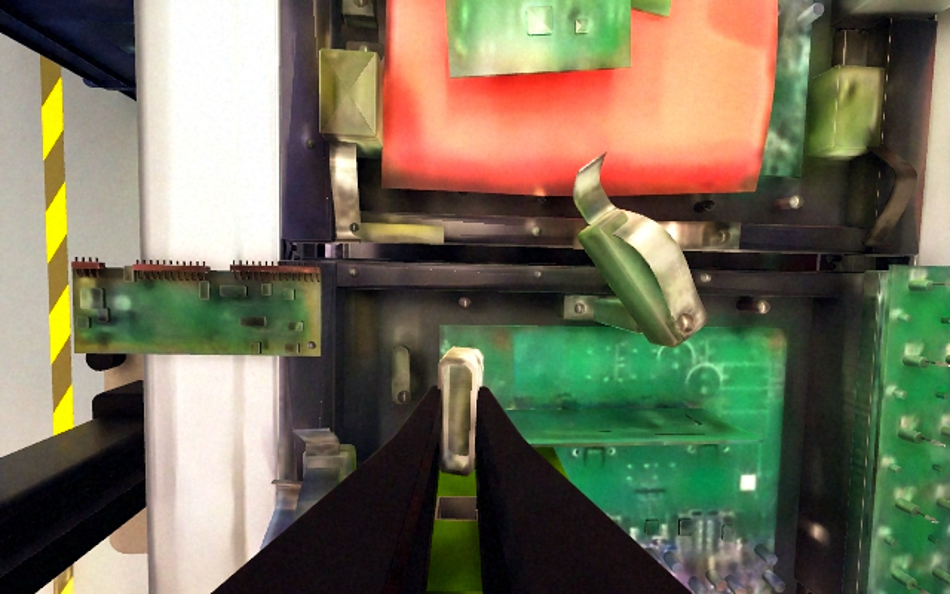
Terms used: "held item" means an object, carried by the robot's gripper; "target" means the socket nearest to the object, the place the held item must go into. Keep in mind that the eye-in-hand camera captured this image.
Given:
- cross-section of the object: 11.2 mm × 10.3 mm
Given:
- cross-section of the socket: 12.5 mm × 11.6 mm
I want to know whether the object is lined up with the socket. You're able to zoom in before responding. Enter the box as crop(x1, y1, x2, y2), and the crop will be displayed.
crop(300, 310, 580, 590)
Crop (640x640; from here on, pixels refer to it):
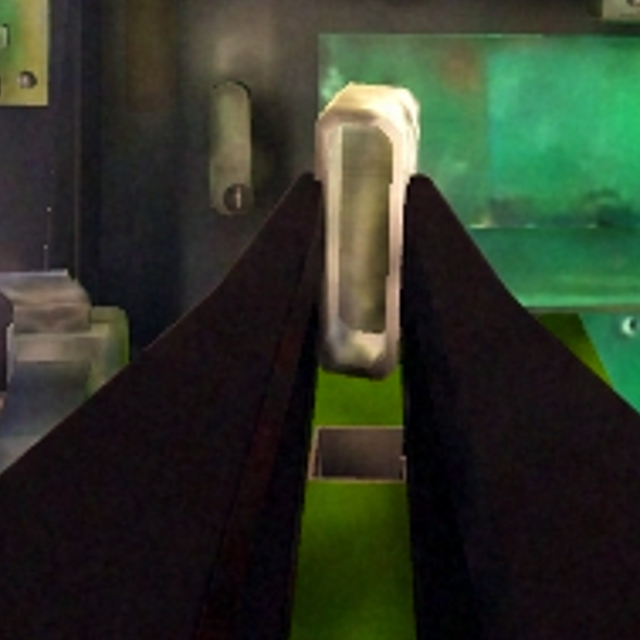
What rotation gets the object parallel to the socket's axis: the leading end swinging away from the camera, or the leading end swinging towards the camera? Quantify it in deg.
9° towards
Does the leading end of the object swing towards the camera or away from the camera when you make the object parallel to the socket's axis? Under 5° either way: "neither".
Towards
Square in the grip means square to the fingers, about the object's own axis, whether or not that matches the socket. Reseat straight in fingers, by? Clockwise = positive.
-13°
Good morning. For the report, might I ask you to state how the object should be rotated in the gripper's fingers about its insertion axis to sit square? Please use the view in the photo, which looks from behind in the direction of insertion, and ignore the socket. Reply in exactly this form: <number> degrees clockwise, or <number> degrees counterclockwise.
13 degrees counterclockwise
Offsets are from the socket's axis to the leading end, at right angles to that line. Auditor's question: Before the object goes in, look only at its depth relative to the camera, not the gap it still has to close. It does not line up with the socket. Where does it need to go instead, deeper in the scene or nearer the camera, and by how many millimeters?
Deeper in the scene, 4.2 mm
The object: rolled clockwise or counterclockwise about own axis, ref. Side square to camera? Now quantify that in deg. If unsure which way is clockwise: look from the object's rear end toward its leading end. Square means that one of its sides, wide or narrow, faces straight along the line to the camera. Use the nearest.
12° clockwise
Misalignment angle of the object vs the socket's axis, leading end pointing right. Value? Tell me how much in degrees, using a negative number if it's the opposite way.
-1
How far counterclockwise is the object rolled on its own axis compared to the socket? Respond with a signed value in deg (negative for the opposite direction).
-11
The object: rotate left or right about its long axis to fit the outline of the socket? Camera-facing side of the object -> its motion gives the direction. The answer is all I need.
Right
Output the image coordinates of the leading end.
(362, 352)
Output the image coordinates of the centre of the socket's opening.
(361, 452)
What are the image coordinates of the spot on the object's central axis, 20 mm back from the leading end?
(366, 213)
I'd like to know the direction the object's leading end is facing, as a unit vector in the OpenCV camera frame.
[-0.04, 0.98, 0.20]
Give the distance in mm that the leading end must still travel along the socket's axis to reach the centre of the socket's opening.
16.3 mm
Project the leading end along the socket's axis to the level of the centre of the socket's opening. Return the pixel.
(359, 471)
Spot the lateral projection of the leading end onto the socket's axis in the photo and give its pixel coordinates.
(363, 337)
